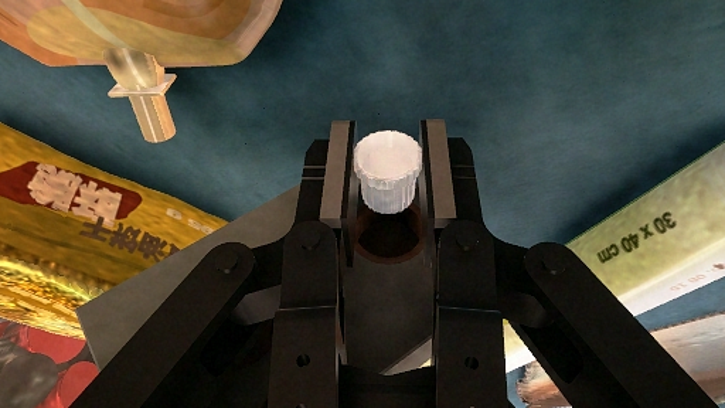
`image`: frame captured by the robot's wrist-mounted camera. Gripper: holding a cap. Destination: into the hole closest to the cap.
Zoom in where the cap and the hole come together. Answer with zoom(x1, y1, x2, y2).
zoom(320, 130, 480, 290)
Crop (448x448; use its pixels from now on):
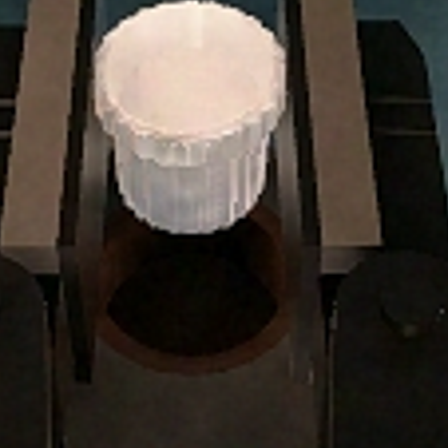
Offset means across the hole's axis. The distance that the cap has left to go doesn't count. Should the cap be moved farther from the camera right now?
No
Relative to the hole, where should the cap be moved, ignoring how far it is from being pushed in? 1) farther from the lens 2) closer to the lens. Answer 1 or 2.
2
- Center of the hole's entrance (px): (191, 275)
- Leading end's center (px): (191, 178)
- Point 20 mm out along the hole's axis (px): (189, 162)
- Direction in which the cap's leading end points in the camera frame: [0.05, 0.61, 0.79]
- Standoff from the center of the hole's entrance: 11 mm
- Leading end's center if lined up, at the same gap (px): (190, 214)
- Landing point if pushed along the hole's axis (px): (191, 240)
